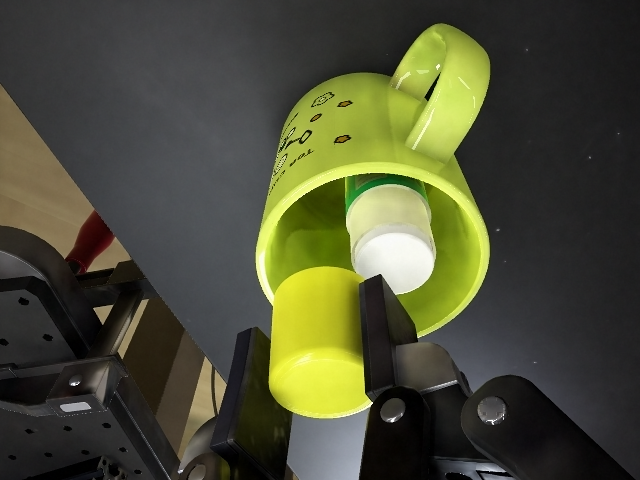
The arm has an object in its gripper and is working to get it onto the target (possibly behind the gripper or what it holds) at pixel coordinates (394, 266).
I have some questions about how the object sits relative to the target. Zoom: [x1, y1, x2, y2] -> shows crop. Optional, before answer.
[130, 150, 460, 480]
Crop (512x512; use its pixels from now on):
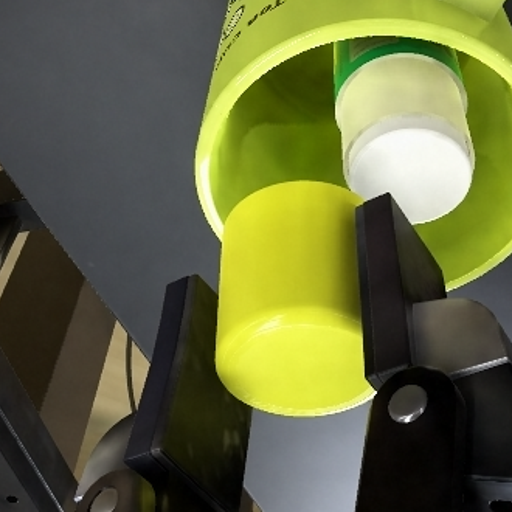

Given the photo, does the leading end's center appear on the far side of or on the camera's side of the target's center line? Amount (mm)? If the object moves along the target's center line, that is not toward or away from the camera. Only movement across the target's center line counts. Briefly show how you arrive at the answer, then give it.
Leading end at x=302, y=237, target at x=410, y=180
Gap along the axis ≈ 12.7 mm
Pushed straight on, it lands at x=303, y=195
Its miss has a component of 8.9 px away from the camera
Scale that way ≈ 3.82 px/mm
Offset = 8.9 / 3.82 = 2.3 mm
=> Far side, 2.3 mm

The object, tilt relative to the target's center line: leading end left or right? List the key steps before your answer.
Leading end at x=302, y=237
20 mm back along its center line: x=305, y=324
If it were straight, that would be at x=300, y=317
The difference has a component of 3.9 px right
At about 5.78 px/mm, that's 3.9 / 5.78 = 0.7 mm
Its back end leans asin(0.7 / 20) = 2° that way, so its leading end points left
=> Left

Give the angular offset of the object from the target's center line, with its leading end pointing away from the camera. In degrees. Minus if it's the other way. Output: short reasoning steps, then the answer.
Leading end at x=302, y=237
20 mm back along its center line: x=305, y=324
If it were straight, that would be at x=300, y=317
The difference has a component of 7.1 px away from the camera
At about 3.95 px/mm, that's 7.1 / 3.95 = 1.8 mm
Its back end leans asin(1.8 / 20) = 5° that way, so its leading end points towards the camera
=> -5
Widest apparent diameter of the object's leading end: 160 px
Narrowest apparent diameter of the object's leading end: 108 px
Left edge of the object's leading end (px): x=223, y=243
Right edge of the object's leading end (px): x=382, y=231
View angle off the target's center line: 39 deg
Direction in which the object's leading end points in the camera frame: [-0.02, -0.66, 0.75]
